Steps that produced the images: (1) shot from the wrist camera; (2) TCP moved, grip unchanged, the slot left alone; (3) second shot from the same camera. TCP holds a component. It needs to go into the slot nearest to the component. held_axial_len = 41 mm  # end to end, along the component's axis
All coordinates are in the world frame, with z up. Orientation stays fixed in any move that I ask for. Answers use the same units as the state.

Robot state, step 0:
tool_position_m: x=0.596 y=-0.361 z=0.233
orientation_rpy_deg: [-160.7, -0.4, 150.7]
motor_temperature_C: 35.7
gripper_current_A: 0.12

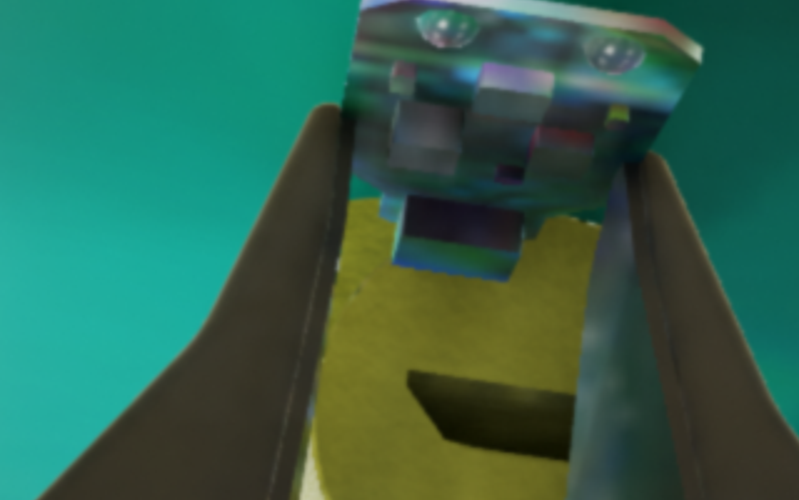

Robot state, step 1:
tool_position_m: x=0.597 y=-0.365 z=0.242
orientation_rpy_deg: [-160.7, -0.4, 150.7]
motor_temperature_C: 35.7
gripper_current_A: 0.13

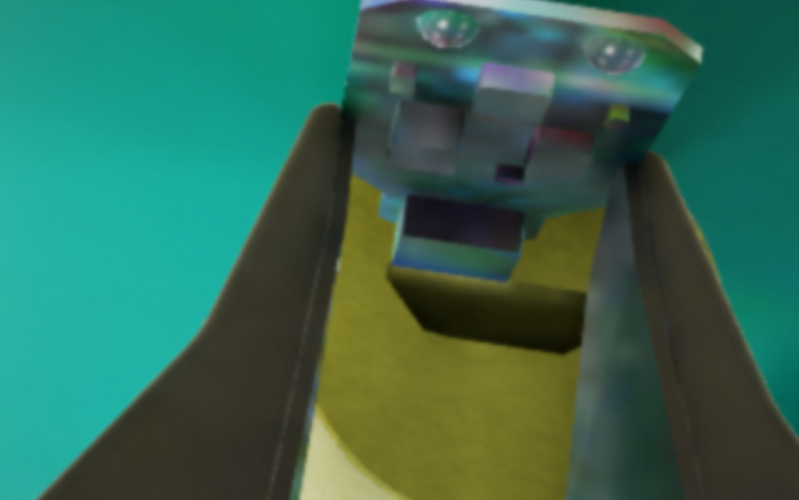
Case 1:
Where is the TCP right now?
x=0.597 y=-0.365 z=0.242

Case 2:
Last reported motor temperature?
35.7 C

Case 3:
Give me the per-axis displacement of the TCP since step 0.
x=0.001 y=-0.004 z=0.009
